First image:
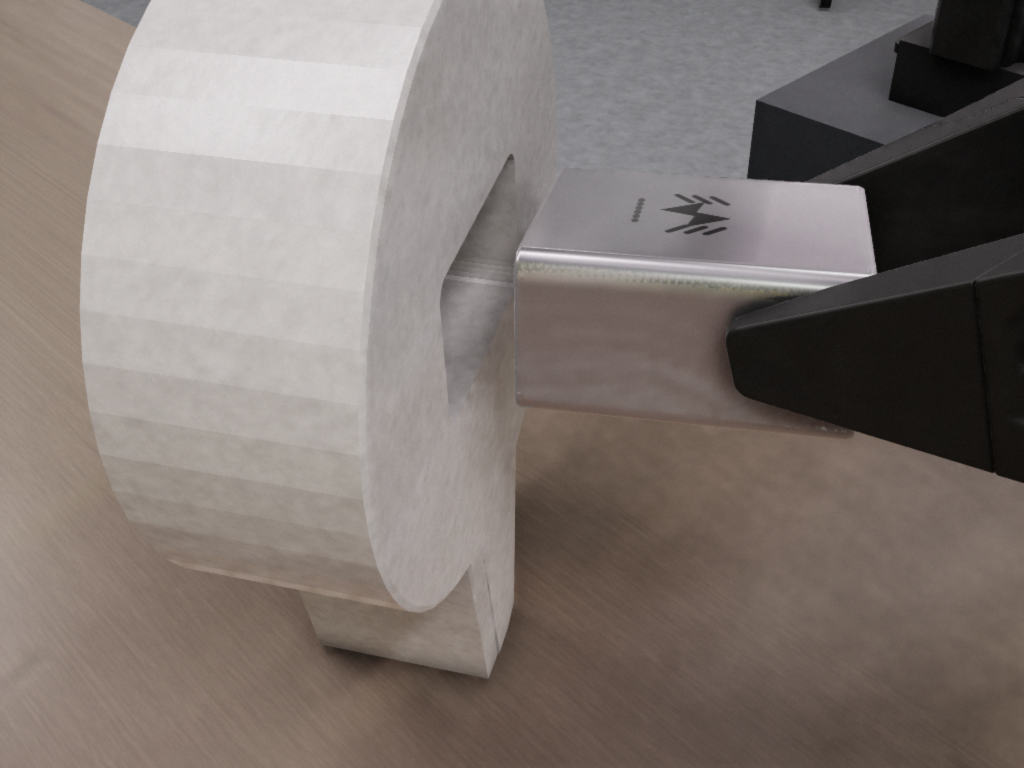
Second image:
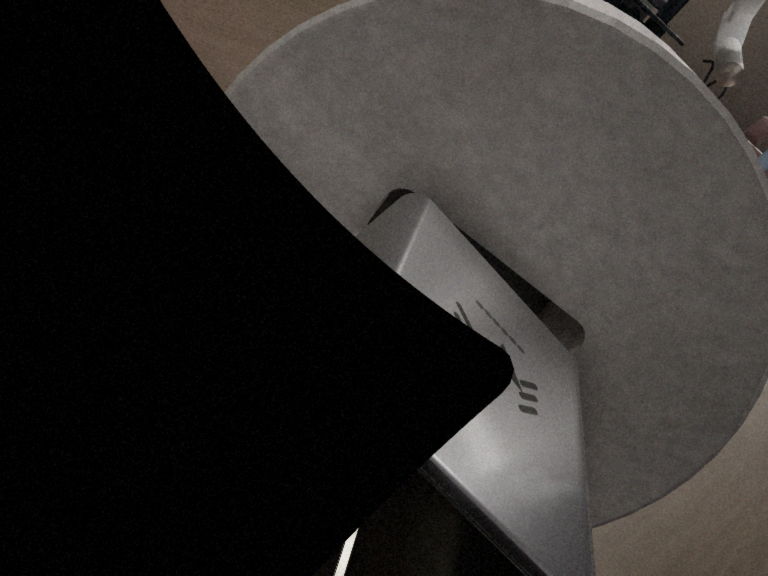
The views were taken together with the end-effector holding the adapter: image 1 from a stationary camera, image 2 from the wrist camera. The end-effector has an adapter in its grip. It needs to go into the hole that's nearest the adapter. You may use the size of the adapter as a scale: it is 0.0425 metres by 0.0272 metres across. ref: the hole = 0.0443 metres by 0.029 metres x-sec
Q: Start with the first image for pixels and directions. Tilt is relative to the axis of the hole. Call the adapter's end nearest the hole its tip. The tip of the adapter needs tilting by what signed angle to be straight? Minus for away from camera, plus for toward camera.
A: -1.8°
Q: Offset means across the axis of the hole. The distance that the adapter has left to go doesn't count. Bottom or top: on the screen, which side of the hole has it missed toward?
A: top
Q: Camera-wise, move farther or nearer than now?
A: Farther
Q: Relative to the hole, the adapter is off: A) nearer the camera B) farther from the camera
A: A
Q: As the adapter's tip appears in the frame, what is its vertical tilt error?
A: Tip tilted down
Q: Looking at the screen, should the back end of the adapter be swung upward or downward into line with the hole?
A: downward
